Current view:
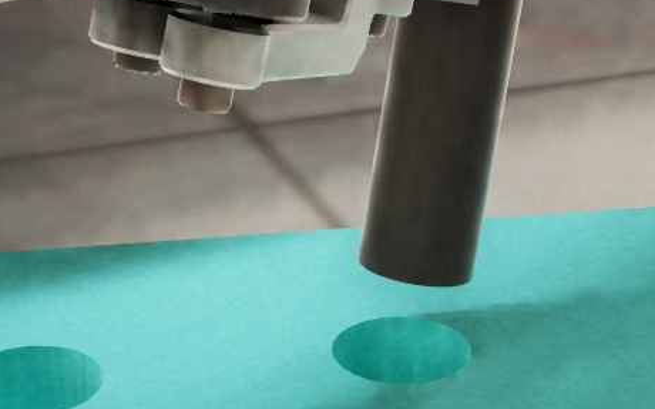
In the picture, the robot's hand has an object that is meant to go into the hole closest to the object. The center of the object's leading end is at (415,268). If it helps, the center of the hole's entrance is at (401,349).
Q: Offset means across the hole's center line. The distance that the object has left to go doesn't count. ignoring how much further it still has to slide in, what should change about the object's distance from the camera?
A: make it closer
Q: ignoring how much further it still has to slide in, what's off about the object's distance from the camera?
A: it's too far
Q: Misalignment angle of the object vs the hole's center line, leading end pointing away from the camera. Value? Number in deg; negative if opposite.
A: -10
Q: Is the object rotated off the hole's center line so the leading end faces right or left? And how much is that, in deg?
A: left, 8°
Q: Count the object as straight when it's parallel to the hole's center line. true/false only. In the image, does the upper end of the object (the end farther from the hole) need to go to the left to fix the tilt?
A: true
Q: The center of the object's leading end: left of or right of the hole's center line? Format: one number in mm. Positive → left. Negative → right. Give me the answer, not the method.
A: -1.8
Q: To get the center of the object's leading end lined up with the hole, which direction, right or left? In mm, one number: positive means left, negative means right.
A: 1.8
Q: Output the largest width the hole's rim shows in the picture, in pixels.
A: 140 px
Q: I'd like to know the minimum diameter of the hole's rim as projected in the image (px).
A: 67 px
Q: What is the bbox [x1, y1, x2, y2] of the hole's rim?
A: [331, 316, 471, 384]
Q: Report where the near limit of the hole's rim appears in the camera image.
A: (400,384)
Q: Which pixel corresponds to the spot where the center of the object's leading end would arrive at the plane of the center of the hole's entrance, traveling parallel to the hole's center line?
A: (413,337)
